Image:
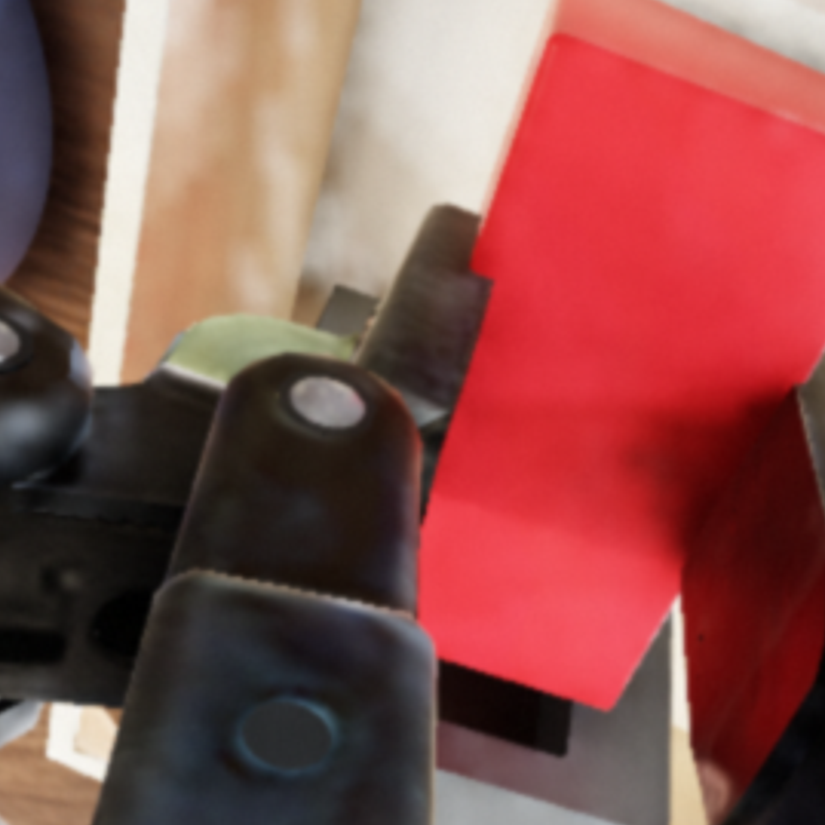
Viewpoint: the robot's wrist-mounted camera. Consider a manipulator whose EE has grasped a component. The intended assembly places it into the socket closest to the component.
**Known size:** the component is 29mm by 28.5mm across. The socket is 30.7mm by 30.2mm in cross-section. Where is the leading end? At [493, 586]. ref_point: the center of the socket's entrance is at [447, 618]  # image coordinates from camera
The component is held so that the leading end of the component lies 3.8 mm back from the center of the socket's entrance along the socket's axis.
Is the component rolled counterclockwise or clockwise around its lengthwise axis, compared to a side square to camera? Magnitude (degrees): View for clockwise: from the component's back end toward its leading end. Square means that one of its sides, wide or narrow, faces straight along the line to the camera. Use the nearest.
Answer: Counterclockwise, 10°
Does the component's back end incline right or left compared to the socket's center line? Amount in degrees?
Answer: Right, 1°
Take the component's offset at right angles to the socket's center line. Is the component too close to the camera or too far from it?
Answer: Too far
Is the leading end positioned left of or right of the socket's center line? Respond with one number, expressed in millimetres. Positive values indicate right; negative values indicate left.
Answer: 3.3
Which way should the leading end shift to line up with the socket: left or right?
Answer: Left
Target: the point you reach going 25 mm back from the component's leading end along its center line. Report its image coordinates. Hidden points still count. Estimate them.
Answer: [575, 403]
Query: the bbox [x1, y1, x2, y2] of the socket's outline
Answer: [279, 497, 585, 759]
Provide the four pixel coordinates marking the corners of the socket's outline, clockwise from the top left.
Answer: [343, 497], [585, 576], [567, 759], [279, 670]
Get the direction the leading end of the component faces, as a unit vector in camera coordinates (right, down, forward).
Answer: [-0.30, 0.68, 0.66]
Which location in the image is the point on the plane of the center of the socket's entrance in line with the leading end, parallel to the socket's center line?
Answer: [482, 610]
